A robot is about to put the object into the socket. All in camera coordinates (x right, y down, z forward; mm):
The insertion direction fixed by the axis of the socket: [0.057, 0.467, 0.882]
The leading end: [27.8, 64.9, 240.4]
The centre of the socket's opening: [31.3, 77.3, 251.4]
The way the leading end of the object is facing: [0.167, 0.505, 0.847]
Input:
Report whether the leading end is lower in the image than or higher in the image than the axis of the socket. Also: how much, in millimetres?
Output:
Higher, 5.8 mm
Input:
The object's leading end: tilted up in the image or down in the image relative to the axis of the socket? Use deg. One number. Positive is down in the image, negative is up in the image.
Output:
3
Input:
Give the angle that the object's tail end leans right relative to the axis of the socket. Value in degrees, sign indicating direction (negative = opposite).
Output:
-6
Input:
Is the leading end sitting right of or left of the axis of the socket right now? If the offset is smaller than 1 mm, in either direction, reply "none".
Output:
Left
